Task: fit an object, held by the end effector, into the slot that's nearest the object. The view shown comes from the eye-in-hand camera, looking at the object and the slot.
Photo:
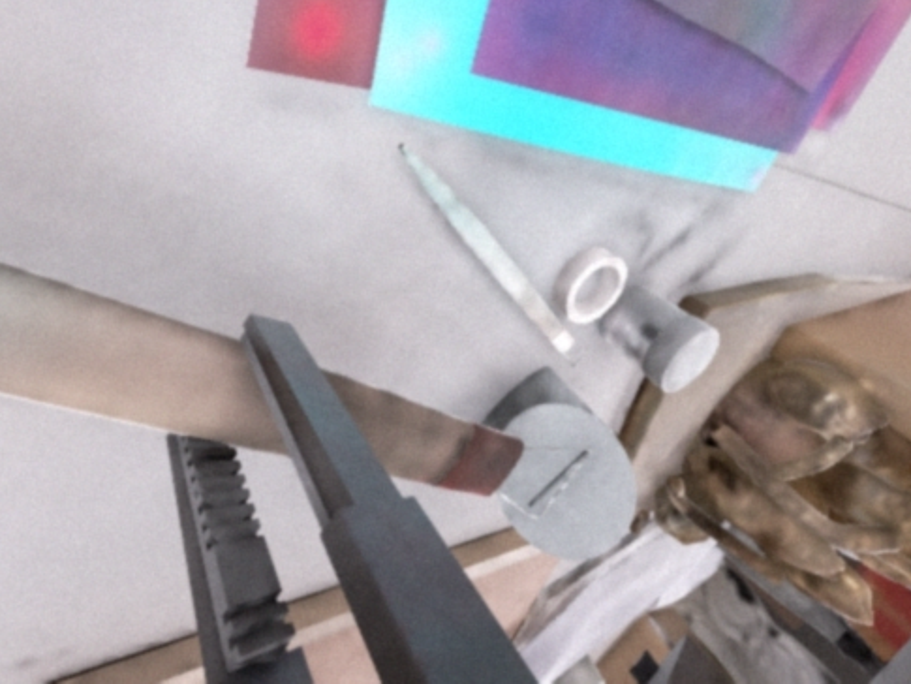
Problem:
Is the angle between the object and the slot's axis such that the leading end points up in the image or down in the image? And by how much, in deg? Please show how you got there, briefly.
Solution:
Leading end at (565, 484)
50 mm back along its center line: (498, 465)
If it were straight, that would be at (556, 505)
The difference has a component of 34.2 px up in the image
At about 3.03 px/mm, that's 34.2 / 3.03 = 11.3 mm
Its rear end leans asin(11.3 / 50) = 13° that way, so its leading end points down in the image
Answer: 13° down

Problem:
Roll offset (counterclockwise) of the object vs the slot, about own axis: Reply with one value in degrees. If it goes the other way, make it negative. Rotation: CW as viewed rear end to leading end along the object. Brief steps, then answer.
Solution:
Across its leading end, its midline runs from (538, 518) to (592, 450)
Matched to the slot, that would run from (536, 514) to (595, 453)
So it's rolled about 6° counterclockwise
Answer: 6

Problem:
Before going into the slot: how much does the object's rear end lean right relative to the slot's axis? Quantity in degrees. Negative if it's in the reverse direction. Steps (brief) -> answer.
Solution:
Leading end at (565, 484)
50 mm back along its center line: (498, 465)
If it were straight, that would be at (556, 505)
The difference has a component of 57.2 px left
At about 2.68 px/mm, that's 57.2 / 2.68 = 21.3 mm
Its rear end leans asin(21.3 / 50) = 25° that way, so its leading end points right
Answer: -25

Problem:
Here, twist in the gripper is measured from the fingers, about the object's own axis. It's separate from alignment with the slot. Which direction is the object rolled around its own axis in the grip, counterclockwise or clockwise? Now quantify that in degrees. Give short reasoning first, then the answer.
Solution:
Across its leading end, its midline runs from (538, 518) to (592, 450)
Square in the fingers, that would run from (538, 517) to (592, 450)
So it's rolled about 1° counterclockwise
Answer: 1° counterclockwise
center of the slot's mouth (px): (560, 477)
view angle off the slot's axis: 8°
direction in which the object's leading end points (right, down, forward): [0.70, 0.47, 0.54]
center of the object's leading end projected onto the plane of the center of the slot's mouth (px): (567, 478)
